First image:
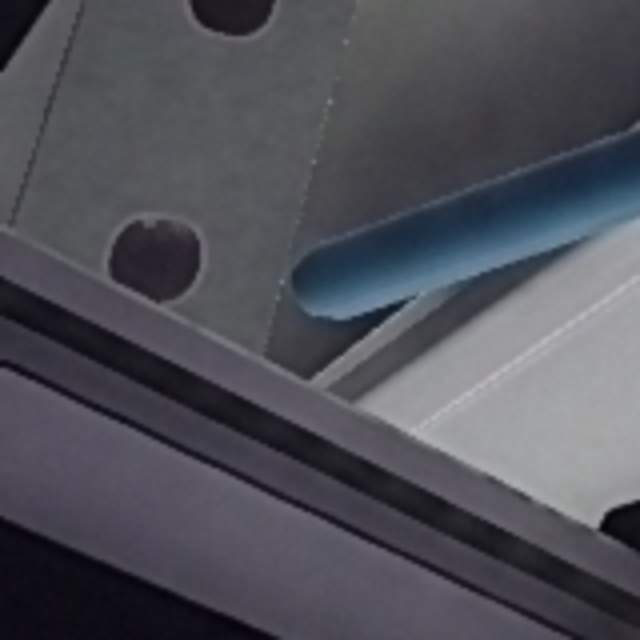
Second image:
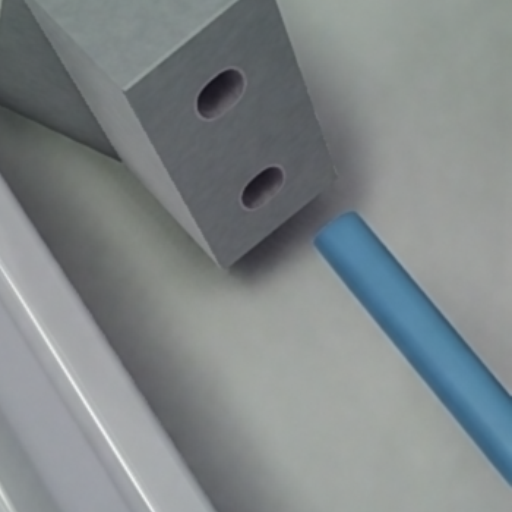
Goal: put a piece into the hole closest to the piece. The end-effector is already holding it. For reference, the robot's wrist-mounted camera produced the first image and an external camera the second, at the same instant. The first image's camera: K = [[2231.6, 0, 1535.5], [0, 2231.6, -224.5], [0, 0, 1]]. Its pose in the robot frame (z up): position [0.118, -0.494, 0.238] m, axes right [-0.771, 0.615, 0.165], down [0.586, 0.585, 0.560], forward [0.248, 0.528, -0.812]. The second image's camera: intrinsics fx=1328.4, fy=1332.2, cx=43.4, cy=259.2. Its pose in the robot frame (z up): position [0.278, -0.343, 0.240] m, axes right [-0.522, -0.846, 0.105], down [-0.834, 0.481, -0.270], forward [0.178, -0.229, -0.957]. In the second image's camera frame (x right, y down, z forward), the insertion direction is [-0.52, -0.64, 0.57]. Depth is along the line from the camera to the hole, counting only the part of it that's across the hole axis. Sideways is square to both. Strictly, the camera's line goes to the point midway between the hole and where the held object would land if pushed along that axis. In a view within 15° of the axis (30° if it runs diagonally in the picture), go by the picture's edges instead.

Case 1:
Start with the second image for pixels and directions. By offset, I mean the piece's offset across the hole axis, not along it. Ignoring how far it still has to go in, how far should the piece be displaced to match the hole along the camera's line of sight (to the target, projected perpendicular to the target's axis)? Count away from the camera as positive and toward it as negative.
+8 mm
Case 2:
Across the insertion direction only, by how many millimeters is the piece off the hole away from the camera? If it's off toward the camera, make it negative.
-8 mm
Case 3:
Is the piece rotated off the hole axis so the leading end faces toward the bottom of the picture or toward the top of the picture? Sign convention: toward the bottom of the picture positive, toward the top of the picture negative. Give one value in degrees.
-5.6
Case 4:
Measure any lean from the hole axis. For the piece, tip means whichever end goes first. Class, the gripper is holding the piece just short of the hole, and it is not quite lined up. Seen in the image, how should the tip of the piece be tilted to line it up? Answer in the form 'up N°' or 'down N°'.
down 5.6°
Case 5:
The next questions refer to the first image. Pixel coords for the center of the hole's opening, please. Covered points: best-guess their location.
[155, 259]
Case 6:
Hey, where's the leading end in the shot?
[328, 283]
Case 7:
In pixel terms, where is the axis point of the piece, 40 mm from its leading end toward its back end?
[575, 195]
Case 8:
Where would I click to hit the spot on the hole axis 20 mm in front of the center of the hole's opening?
[236, 227]
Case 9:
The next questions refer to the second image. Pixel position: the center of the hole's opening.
[220, 94]
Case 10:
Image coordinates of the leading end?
[334, 228]
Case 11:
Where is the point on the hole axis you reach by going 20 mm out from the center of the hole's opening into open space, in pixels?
[299, 169]
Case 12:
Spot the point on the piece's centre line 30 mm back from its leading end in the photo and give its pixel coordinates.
[470, 393]
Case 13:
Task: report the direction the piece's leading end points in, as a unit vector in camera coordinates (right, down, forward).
[-0.47, -0.71, 0.52]
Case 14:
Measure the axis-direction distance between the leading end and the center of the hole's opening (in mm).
36 mm
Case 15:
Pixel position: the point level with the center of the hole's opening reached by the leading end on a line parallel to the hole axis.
[187, 85]
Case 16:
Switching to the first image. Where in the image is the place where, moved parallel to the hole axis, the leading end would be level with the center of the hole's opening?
[177, 335]
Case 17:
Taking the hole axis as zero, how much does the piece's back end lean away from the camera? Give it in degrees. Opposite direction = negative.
6.0
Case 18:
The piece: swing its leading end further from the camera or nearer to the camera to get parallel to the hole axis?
further
